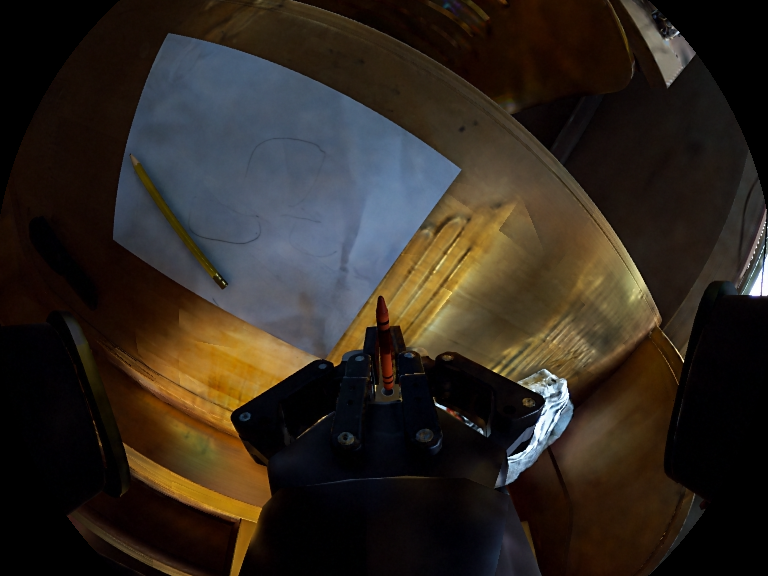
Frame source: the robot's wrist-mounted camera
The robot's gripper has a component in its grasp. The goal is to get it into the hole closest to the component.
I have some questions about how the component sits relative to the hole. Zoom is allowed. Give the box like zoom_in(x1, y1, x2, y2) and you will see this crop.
zoom_in(350, 350, 450, 450)
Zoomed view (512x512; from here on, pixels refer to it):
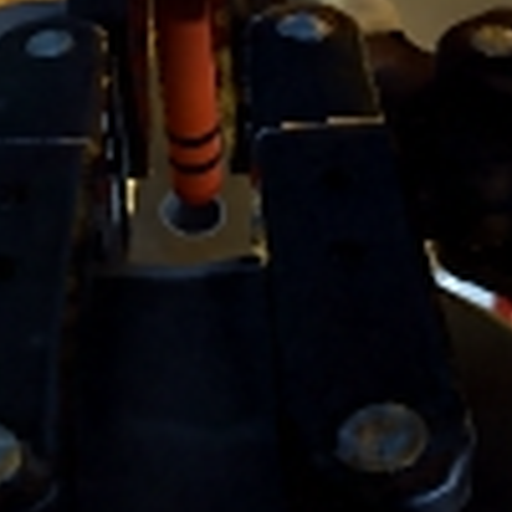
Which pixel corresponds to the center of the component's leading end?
(197, 186)
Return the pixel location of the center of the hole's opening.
(192, 212)
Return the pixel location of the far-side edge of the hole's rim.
(196, 190)
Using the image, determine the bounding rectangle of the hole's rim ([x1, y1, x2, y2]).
[164, 190, 221, 234]
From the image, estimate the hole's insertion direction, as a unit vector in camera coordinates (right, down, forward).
[-0.08, 0.87, 0.49]
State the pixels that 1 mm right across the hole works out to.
6.2
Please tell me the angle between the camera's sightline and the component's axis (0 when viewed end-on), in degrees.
38
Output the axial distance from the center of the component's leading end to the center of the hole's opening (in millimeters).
8.9
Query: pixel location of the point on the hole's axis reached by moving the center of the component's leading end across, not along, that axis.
(198, 177)
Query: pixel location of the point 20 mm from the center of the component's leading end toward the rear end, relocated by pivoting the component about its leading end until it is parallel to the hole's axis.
(210, 100)
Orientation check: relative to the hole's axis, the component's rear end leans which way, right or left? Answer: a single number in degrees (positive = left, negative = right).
8
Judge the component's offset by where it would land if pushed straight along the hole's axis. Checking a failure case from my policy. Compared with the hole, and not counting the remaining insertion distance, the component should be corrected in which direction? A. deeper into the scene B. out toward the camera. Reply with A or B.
A
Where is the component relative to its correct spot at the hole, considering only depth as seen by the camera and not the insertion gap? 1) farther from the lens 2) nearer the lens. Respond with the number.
2
